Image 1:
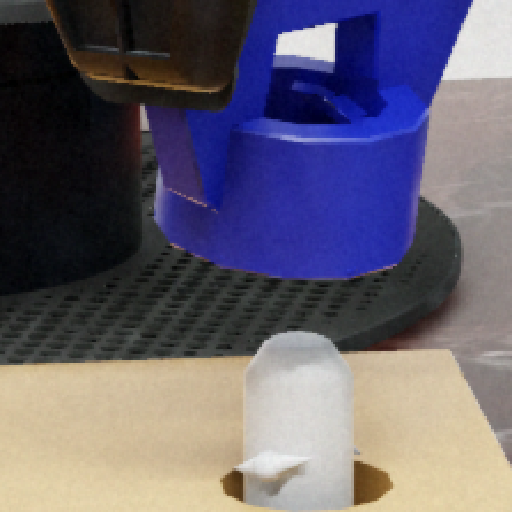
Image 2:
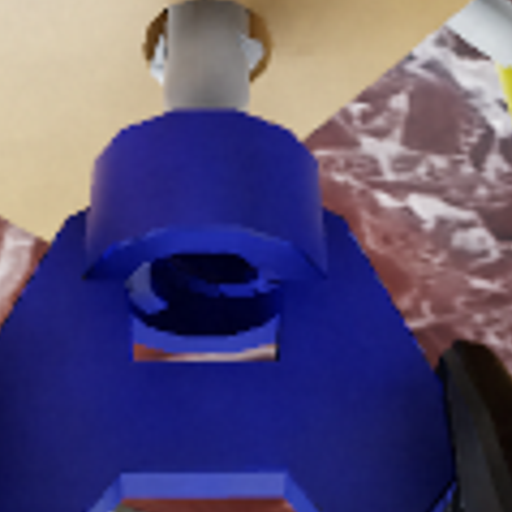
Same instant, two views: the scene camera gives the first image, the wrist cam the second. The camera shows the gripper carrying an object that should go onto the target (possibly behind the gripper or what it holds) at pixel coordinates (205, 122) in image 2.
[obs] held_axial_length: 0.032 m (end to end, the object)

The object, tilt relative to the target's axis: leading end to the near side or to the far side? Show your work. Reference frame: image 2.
Leading end at (205, 174)
20 mm back along its center line: (204, 386)
If it were straight, that would be at (202, 365)
The difference has a component of 23.0 px to the far side
At about 7.71 px/mm, that's 23.0 / 7.71 = 3.0 mm
Its back end leans asin(3.0 / 20) = 9° that way, so its leading end points to the near side
Answer: near side

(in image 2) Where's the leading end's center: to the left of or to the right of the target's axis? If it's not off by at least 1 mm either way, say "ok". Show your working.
Leading end at (205, 174), target at (205, 122)
Gap along the axis ≈ 8.6 mm
Pushed straight on, it lands at (206, 109)
Its miss has a component of 0.7 px right
Scale that way ≈ 9.78 px/mm
Offset = 0.7 / 9.78 = 0.1 mm
Answer: ok

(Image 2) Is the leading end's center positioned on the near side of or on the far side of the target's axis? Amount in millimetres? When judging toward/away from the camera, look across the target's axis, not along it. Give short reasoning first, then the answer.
Image 2: leading end at (205, 174), target at (205, 122)
Image 1: leading end at (282, 235), target at (297, 339)
Let g be the gap along the axis, d the offset away from image 2's camera, and s the offset to the right in image 2
s ≈ 0.1 mm
In image 2 it looks 4.8 mm out along the axis: 0.7 g + 0.71 d = 4.8
In image 1 it looks 8.6 mm out along the axis: 0.96 g - 0.2 d + 0.2 s = 8.6
Solving: g = 8.6 mm, d = -1.7 mm
Answer: 1.7 mm to the near side
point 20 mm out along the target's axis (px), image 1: (297, 104)
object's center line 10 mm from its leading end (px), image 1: (295, 121)
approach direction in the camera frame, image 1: [0.02, 0.94, 0.34]
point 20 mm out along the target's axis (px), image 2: (203, 288)
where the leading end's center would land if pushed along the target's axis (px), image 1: (282, 334)
